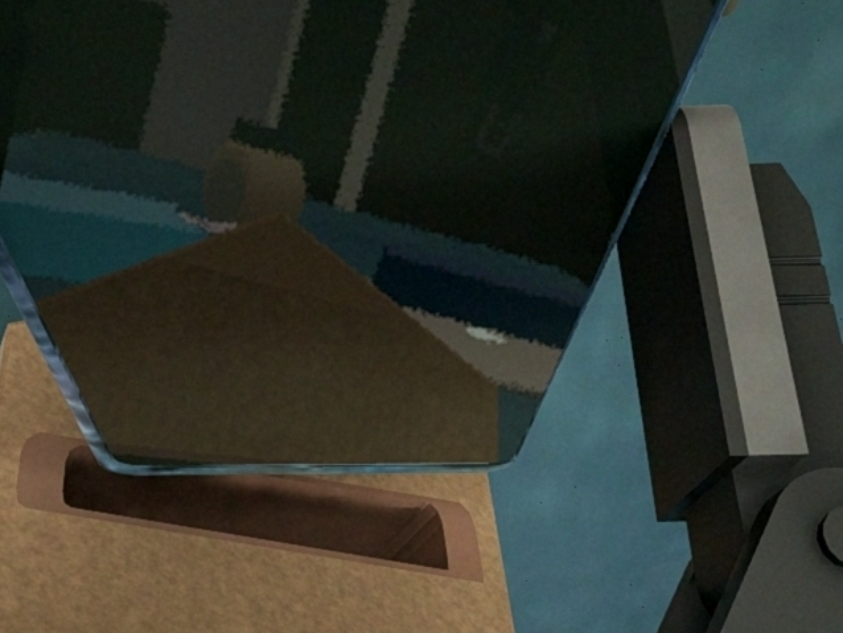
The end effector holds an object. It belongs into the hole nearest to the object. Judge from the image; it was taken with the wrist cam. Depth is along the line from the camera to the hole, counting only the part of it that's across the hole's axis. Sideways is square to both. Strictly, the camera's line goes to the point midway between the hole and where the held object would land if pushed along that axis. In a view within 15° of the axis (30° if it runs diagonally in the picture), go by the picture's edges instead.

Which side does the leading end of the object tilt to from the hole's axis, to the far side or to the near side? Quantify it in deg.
24° to the far side

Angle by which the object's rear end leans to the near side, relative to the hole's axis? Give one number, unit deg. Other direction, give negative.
+24

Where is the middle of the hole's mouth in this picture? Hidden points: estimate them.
(267, 505)

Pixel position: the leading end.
(306, 454)

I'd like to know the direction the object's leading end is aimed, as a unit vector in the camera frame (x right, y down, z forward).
[-0.02, 0.45, 0.89]

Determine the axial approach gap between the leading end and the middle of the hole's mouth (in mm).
18

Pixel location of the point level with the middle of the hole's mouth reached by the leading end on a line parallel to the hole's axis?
(267, 504)

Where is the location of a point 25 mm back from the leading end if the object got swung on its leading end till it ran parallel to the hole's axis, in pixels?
(368, 372)
